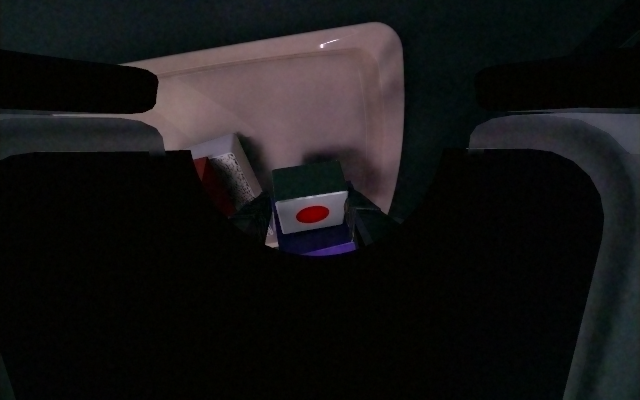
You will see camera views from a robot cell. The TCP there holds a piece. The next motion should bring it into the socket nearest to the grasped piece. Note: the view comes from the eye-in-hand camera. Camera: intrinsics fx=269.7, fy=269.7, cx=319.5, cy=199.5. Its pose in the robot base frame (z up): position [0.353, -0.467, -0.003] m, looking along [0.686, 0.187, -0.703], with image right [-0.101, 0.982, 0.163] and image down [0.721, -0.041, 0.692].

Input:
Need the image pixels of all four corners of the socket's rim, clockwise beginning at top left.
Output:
(286, 207), (343, 194), (353, 223), (291, 237)
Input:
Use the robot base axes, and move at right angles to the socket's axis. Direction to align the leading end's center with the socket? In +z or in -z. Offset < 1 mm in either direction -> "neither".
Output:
neither
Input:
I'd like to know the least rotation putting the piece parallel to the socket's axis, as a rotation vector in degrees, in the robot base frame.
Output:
[1, 0, 4]
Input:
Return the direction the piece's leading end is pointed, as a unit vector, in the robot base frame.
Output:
[0.97, 0.15, -0.21]
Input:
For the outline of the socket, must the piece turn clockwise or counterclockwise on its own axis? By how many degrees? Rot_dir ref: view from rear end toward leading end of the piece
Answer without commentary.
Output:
counterclockwise, 2°
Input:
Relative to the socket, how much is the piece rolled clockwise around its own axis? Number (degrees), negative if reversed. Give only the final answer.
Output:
2
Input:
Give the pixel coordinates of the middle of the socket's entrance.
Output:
(318, 215)
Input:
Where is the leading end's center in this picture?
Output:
(310, 215)
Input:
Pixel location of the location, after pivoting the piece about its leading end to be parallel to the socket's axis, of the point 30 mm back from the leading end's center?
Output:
(304, 188)
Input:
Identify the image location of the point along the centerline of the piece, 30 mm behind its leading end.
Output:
(308, 187)
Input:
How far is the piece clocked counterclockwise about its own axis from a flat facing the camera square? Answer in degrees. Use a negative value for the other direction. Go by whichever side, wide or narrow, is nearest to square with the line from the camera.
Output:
5
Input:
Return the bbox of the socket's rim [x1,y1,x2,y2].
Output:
[286, 194, 353, 237]
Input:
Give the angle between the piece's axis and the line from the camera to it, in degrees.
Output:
30°
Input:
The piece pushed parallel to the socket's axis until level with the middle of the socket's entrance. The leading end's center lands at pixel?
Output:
(310, 216)
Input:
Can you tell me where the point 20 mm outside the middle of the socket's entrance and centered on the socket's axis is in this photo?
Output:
(315, 198)
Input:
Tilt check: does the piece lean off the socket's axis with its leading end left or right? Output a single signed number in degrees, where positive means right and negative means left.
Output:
-4
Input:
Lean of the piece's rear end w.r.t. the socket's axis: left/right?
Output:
right
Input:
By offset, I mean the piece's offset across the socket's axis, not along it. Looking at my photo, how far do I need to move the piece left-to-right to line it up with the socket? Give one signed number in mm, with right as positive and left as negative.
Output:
+5.0 mm
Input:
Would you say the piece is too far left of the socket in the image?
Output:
Yes
